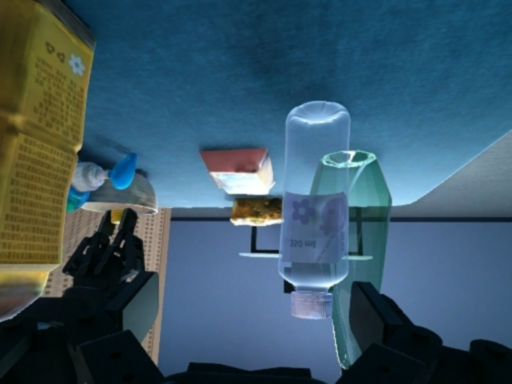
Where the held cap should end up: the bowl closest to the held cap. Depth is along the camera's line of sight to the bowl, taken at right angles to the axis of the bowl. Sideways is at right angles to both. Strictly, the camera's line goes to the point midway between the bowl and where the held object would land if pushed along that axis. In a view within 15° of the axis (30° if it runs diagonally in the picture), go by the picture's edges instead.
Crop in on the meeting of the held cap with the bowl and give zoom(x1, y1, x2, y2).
zoom(40, 140, 180, 280)
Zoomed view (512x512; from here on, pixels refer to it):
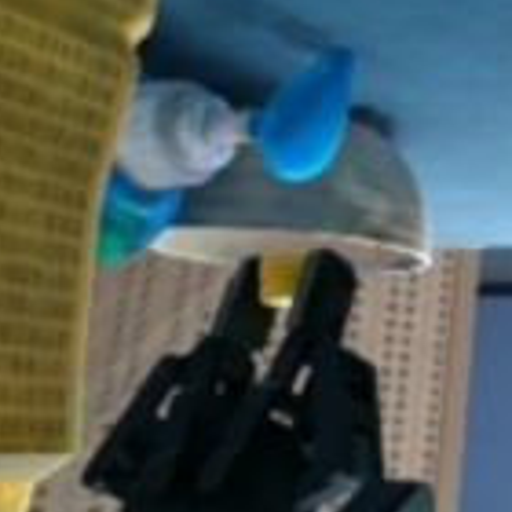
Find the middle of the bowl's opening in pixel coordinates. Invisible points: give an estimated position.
(287, 253)
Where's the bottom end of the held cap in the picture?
(301, 259)
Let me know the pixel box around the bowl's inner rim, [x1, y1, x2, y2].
[138, 228, 424, 273]
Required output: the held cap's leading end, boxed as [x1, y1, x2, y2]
[261, 252, 341, 266]
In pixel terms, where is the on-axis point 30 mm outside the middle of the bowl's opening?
(278, 324)
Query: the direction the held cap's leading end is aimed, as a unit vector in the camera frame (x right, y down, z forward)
[-0.04, -0.97, 0.24]
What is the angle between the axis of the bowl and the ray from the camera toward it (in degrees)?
82°
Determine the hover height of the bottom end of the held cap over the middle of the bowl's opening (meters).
0.001 m
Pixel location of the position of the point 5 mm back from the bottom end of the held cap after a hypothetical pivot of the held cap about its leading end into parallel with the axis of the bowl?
(300, 271)
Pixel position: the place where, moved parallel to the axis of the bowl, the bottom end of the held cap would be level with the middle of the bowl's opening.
(302, 256)
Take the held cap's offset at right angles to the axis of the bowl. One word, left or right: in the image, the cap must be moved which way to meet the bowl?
left
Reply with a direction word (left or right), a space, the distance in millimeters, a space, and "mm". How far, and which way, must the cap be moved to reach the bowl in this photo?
left 6 mm
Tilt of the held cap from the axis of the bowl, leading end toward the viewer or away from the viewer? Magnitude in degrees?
away, 3°
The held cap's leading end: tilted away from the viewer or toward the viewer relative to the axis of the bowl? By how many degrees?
away, 3°
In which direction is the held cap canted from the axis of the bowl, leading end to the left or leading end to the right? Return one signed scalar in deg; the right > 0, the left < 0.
-3
